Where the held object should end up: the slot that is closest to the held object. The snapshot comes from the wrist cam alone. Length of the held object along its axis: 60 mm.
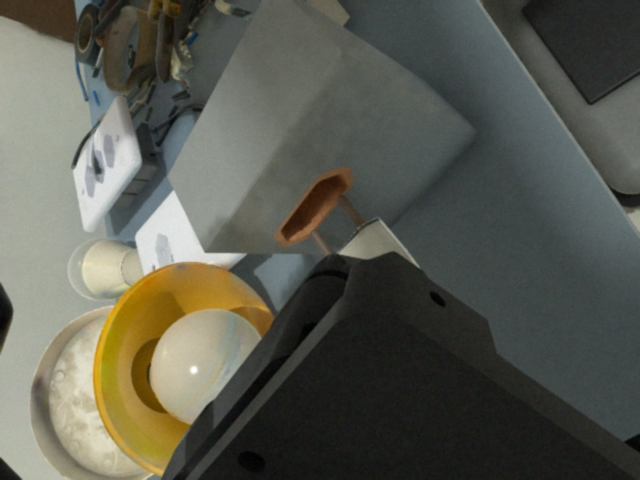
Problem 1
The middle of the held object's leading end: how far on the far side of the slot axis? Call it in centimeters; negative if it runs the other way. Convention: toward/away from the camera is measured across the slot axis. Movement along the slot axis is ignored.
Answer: 0.53

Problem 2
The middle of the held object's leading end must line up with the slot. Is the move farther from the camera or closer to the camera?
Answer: Closer

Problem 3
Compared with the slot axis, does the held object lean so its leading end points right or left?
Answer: Left

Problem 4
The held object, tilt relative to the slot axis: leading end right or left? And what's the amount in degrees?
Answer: Left, 2°

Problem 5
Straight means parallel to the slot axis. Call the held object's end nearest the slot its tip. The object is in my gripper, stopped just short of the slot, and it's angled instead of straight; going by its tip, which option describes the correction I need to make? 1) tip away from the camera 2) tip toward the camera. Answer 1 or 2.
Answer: 1

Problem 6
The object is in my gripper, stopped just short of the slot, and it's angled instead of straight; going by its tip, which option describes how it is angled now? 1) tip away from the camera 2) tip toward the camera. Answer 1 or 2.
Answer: 2

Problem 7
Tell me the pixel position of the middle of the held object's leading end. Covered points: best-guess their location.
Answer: (325, 214)

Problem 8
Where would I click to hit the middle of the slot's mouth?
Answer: (313, 209)

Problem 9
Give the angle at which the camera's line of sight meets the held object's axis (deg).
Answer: 62°

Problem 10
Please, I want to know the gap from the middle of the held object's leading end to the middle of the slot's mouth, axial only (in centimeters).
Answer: 0.20 cm

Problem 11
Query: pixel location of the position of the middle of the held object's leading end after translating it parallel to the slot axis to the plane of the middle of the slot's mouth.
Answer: (323, 210)
